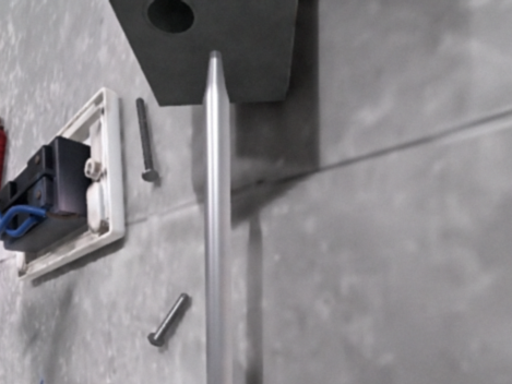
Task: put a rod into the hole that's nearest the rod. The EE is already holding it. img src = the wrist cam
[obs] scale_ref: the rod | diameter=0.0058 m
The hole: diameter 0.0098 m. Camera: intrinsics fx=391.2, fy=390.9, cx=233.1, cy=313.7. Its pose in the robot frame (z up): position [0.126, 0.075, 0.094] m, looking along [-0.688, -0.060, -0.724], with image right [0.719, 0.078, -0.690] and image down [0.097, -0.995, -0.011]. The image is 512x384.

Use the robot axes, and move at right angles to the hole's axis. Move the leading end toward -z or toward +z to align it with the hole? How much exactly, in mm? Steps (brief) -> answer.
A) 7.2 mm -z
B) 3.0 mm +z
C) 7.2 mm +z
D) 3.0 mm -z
Move to the right ≈ -9.4 mm, along [0.65, 0.08, -0.76]
Move further from the camera ≈ -0.1 mm, along [-0.75, -0.09, -0.65]
z: -9.4 × -0.76 + -0.1 × -0.65 = 7.2 mm
=> C
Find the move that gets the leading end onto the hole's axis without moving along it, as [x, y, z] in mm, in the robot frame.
[-6.0, -0.7, 7.2]
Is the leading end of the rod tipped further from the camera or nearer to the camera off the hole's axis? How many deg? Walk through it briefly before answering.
If it were straight, the rod would be seen about 55° from end-on
It's seen about 59° from end-on
Its rear end leans 59 - 55 = 4° further from the camera, so its leading end points nearer to the camera
=> Nearer, 4°
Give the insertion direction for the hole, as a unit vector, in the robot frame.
[-0.12, 0.99, 0.00]
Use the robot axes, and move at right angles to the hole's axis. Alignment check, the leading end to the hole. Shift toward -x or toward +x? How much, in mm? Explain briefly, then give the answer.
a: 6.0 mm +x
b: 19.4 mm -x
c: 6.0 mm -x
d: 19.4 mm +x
Move to the right ≈ -9.4 mm, along [0.65, 0.08, -0.76]
Move further from the camera ≈ -0.1 mm, along [-0.75, -0.09, -0.65]
x: -9.4 × 0.65 + -0.1 × -0.75 = -6.0 mm
=> c
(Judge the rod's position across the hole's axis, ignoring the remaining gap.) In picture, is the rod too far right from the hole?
Yes
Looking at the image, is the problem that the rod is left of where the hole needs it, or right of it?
It's right of it.
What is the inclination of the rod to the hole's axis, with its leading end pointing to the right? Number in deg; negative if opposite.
-1
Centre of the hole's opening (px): [171, 16]
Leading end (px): [215, 54]
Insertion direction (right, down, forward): [-0.01, -1.00, 0.02]
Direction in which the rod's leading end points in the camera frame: [-0.01, -1.00, -0.05]
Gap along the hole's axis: 7.5 mm
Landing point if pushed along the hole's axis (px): [215, 19]
